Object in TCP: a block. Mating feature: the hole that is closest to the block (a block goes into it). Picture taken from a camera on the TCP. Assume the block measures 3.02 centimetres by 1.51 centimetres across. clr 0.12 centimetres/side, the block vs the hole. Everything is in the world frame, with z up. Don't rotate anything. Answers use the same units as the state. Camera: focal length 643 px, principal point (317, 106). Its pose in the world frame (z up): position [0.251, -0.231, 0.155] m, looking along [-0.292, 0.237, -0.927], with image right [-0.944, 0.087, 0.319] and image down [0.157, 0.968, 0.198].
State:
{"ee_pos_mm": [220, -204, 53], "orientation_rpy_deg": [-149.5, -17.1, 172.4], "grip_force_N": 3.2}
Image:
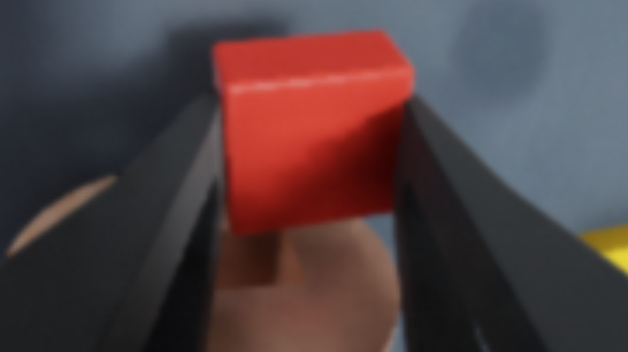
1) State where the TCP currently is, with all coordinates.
[220, -204, 53]
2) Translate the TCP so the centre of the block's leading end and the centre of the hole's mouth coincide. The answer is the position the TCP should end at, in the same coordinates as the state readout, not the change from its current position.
[238, -194, 47]
